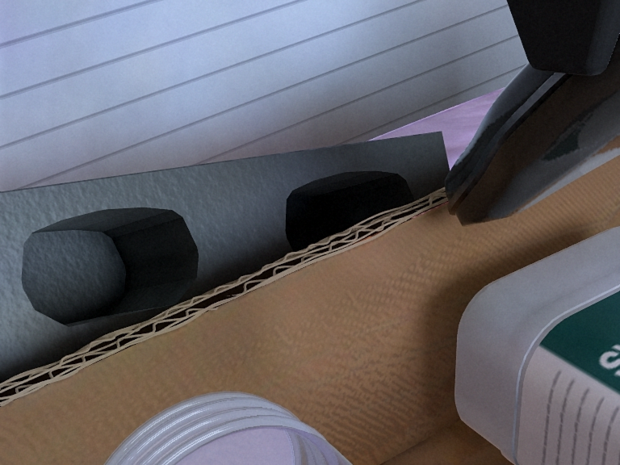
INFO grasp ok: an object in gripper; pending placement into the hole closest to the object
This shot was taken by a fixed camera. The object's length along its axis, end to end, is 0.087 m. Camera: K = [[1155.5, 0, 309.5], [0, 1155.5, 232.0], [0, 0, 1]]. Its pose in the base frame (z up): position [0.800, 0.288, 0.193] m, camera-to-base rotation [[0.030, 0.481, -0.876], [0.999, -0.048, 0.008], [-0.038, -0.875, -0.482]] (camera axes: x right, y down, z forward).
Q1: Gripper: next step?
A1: Swing the object's back end 19 degrees down in the image, pivoting on its leading end. Move the object 3.6 mm up in the image. Then guide it straight in.
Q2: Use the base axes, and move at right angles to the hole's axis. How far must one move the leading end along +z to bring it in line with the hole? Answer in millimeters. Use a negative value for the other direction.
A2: 3.0
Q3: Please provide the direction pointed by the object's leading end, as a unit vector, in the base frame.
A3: [-0.49, -0.47, -0.74]
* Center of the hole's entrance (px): [354, 217]
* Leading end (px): [456, 210]
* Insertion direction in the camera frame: [-0.56, 0.13, 0.82]
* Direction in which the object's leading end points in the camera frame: [-0.46, 0.43, 0.78]
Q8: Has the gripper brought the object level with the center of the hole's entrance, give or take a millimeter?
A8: No
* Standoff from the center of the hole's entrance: 37.2 mm
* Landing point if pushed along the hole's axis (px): [356, 232]
